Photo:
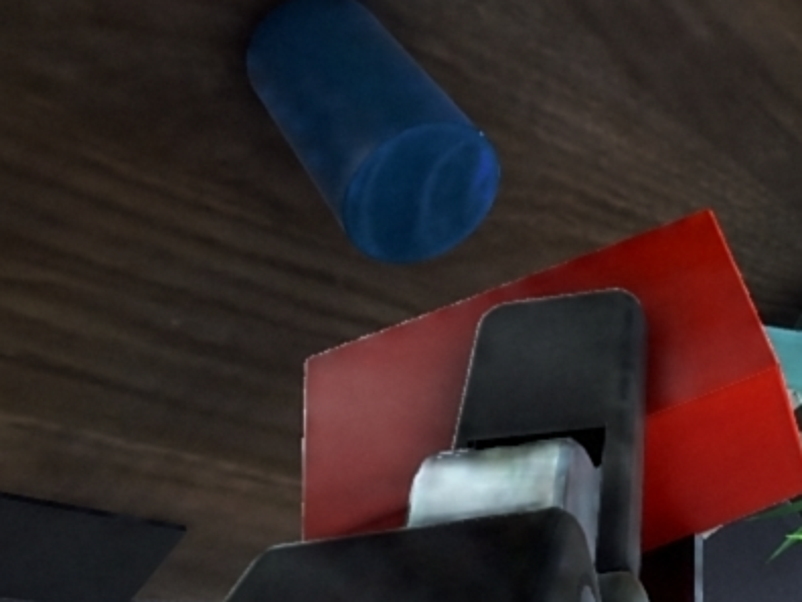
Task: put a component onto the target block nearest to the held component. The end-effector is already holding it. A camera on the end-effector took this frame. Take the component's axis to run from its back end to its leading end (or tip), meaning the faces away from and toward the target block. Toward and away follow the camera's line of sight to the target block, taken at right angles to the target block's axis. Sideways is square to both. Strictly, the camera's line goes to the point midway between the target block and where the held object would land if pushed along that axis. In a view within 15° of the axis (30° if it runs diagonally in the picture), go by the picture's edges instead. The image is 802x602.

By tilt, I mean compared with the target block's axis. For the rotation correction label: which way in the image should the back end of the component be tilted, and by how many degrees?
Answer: Right, 19°
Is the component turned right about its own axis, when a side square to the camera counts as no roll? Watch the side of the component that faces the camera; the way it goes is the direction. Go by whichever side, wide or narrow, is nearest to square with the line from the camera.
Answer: no
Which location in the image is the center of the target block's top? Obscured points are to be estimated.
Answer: (425, 195)
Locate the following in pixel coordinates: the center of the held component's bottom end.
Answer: (542, 343)
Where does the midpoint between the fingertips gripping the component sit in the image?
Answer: (597, 384)
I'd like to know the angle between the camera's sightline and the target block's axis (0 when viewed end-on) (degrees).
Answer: 40°
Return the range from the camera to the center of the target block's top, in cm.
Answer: 19.1 cm
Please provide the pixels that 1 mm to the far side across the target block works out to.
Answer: 4.3
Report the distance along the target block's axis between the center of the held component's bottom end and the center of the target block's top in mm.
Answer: 43.7 mm
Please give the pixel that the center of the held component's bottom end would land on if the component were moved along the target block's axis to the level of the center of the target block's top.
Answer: (425, 194)
